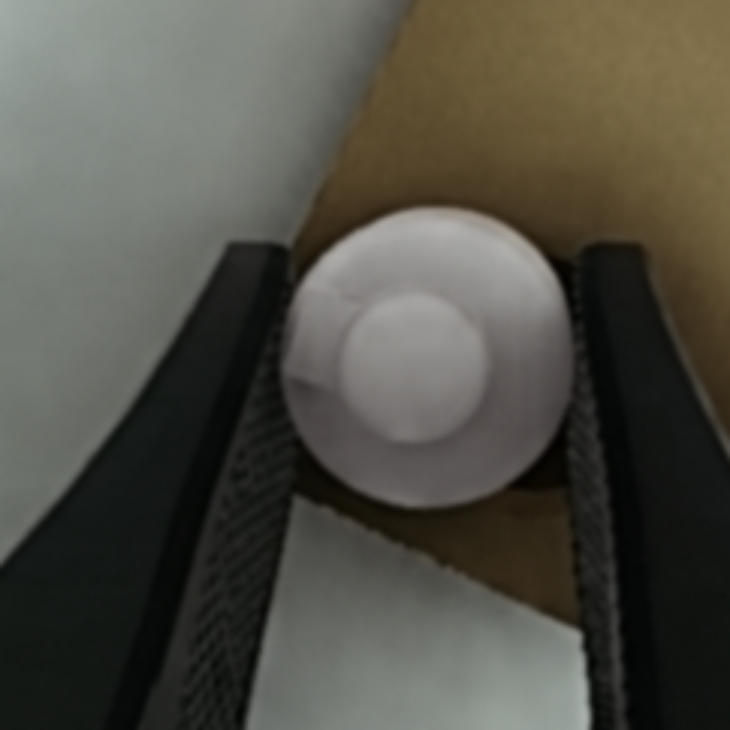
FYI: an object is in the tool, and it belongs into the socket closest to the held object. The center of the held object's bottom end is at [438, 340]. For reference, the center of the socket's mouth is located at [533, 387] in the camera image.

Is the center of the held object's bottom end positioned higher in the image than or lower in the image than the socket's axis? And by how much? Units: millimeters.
higher, 6 mm
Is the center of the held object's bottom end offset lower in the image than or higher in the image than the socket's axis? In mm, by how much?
higher, 6 mm
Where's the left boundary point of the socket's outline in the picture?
[401, 388]
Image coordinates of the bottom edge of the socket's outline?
[533, 518]
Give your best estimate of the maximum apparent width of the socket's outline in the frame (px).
264 px
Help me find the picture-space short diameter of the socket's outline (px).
261 px
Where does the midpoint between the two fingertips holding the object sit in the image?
[435, 309]
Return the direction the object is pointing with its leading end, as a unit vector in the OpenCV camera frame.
[-0.03, 0.00, 1.00]
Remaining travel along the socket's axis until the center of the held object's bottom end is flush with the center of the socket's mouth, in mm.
Unclear from nearly end-on: about 1 to 17 mm. A look from the side would help.
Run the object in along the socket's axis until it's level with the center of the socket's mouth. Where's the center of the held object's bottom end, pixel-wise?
[446, 326]
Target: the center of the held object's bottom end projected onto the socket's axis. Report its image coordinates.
[531, 405]
